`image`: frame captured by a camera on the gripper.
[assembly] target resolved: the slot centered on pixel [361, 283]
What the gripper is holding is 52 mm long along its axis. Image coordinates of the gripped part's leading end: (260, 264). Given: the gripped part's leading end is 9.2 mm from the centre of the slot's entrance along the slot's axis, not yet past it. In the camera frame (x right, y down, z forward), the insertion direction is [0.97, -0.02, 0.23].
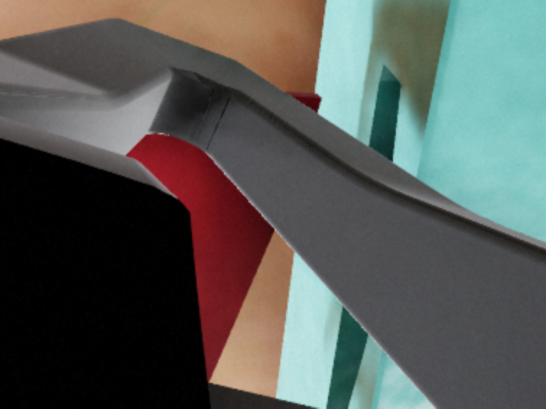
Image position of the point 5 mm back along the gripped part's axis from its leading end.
(218, 258)

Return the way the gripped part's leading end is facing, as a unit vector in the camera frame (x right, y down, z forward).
[0.89, 0.19, 0.41]

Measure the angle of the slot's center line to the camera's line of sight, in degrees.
71.1

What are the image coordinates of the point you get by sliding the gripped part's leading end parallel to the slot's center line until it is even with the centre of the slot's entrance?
(340, 259)

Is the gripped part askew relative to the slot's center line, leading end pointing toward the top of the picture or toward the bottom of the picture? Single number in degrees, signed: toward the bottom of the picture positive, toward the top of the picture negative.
10.0

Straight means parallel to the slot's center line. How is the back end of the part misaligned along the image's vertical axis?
Tilted up

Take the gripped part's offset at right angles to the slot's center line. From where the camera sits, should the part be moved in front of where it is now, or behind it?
in front

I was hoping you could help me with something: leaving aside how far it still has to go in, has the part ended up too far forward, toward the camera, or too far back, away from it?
back

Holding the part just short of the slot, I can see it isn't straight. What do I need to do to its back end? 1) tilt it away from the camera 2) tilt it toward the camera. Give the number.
1

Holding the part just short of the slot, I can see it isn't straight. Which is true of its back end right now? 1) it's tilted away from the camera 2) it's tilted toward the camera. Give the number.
2
